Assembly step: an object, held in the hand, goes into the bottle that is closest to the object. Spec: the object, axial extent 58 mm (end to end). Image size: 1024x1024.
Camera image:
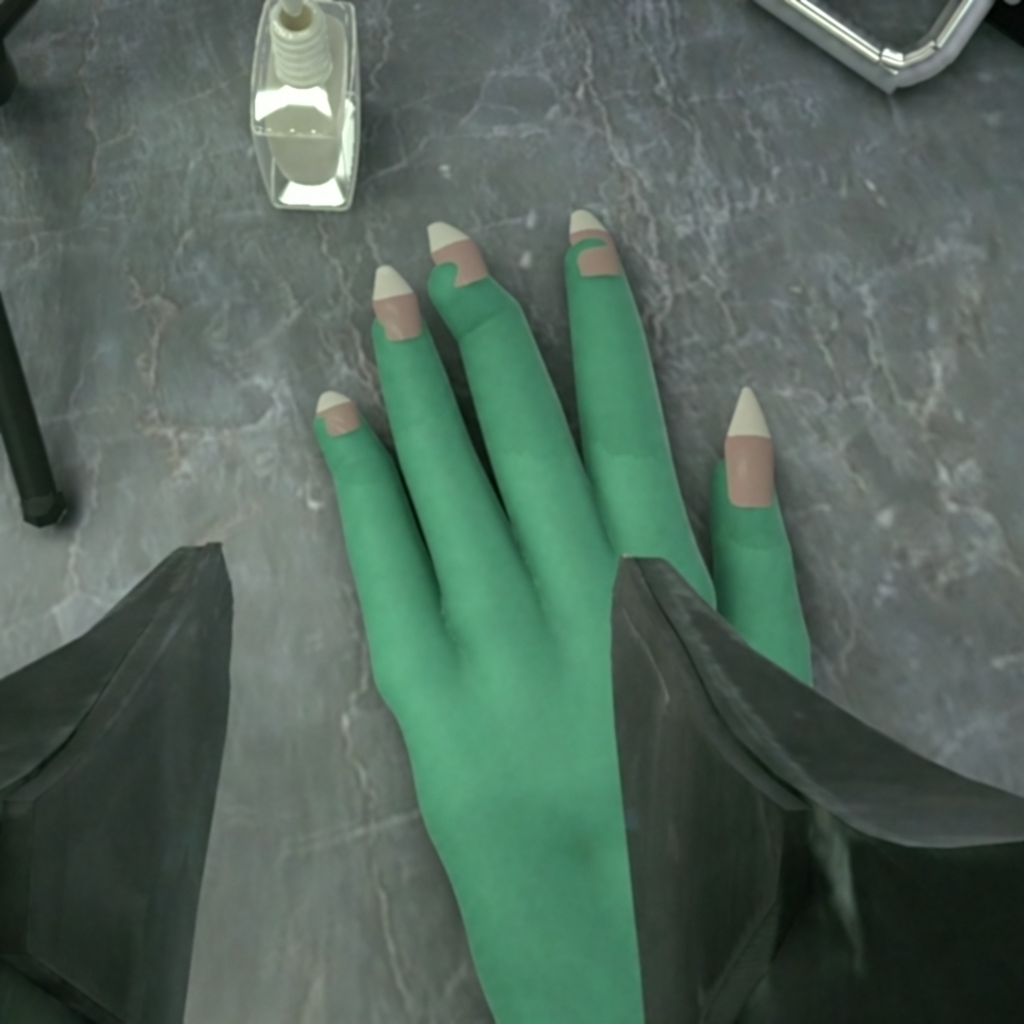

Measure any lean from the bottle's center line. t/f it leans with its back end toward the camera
true
